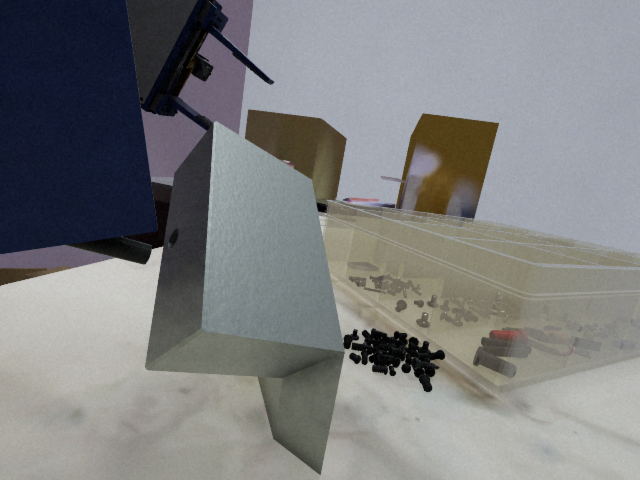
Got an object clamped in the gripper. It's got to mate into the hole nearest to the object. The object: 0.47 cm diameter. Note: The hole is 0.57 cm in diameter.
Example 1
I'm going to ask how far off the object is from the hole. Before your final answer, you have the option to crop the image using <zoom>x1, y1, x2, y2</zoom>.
<zoom>80, 190, 200, 310</zoom>
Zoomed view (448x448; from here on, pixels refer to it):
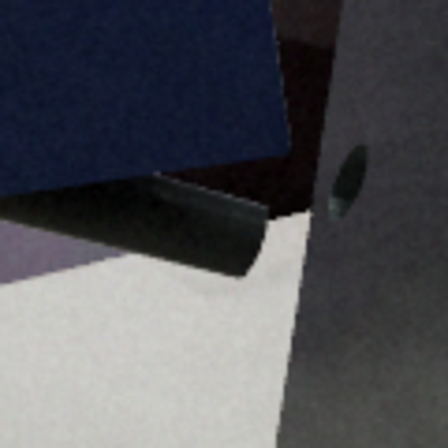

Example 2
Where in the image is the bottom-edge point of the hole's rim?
(333, 222)

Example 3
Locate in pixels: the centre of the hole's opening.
(348, 182)

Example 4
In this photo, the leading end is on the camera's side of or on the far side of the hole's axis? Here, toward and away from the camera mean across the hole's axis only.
Camera's side

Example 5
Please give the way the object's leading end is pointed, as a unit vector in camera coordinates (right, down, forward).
[0.70, 0.31, 0.65]

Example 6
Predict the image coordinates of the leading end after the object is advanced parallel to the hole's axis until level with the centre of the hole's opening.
(343, 267)

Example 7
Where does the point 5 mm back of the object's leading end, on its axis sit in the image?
(164, 219)

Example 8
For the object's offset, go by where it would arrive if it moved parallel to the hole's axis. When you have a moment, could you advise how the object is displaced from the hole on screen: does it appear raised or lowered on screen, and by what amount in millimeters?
Lowered, 5.5 mm

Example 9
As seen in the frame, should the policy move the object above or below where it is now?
Above

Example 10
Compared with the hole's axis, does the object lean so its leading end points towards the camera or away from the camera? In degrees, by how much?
Away, 0.6 degrees

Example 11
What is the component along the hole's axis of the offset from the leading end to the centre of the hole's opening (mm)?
5.8 mm

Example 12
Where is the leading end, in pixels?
(251, 242)

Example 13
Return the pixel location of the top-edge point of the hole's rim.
(363, 143)
